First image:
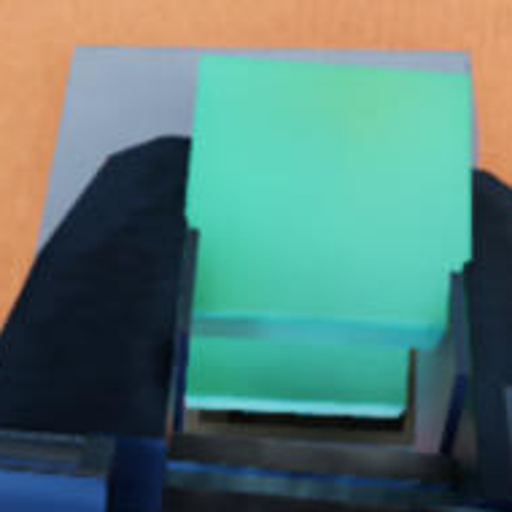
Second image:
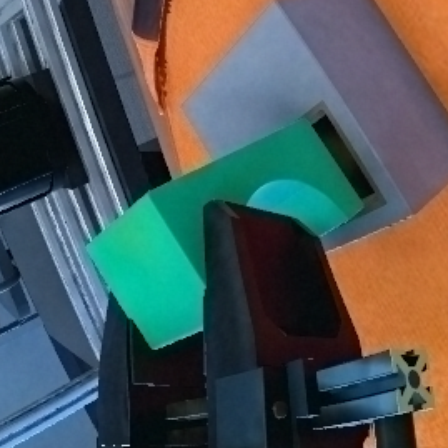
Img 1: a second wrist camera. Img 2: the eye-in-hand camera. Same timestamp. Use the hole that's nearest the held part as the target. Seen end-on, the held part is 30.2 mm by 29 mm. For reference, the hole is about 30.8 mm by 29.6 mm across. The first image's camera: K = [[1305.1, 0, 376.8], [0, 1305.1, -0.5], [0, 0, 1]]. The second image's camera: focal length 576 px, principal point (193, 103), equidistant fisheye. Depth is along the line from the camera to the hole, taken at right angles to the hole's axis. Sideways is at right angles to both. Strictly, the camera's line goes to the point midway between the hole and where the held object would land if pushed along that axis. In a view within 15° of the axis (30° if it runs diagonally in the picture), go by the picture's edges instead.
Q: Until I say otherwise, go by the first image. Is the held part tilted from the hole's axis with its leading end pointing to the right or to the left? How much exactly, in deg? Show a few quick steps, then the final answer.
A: Leading end at (298, 311)
50 mm back along its center line: (324, 213)
If it were straight, that would be at (226, 204)
The difference has a component of 96.5 px to the right
At about 8.73 px/mm, that's 96.5 / 8.73 = 11.1 mm
Its back end leans asin(11.1 / 50) = 13° that way, so its leading end points to the left
=> 13° left
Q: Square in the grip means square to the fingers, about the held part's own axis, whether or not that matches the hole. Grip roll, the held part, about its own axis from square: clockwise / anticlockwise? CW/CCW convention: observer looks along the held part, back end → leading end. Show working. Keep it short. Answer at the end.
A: Across its leading end, its midline runs from (195, 305) to (400, 317)
Square in the fingers, that would run from (195, 302) to (400, 320)
So it's rolled about 2° anticlockwise
=> Anticlockwise
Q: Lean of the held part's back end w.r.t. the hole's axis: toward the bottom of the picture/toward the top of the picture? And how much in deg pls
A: 1° down
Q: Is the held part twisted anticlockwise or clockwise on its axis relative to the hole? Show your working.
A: Across its leading end, its midline runs from (195, 305) to (400, 317)
Matched to the hole, that would run from (195, 302) to (400, 320)
So it's rolled about 2° anticlockwise
=> Anticlockwise
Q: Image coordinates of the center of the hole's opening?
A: (308, 327)
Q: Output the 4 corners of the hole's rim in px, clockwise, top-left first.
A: (221, 229), (414, 236), (403, 432), (198, 422)
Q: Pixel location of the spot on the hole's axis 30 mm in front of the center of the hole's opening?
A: (273, 274)
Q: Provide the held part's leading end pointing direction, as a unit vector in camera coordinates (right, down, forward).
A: [-0.11, 0.43, 0.89]
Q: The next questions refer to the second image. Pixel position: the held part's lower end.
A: (298, 186)
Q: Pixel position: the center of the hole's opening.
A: (319, 174)
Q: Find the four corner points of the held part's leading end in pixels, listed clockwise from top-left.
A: (239, 168), (305, 116), (365, 205), (291, 248)
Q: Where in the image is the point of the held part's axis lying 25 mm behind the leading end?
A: (247, 219)
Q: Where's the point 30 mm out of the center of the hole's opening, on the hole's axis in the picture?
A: (246, 220)
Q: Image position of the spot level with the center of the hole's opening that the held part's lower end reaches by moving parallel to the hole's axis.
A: (318, 173)
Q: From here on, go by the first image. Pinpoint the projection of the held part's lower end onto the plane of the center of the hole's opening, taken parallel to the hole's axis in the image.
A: (308, 325)
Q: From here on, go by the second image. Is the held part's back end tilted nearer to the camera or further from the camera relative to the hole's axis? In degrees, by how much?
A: 13° nearer
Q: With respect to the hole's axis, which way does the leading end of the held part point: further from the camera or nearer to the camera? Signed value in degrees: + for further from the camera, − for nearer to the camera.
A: 13
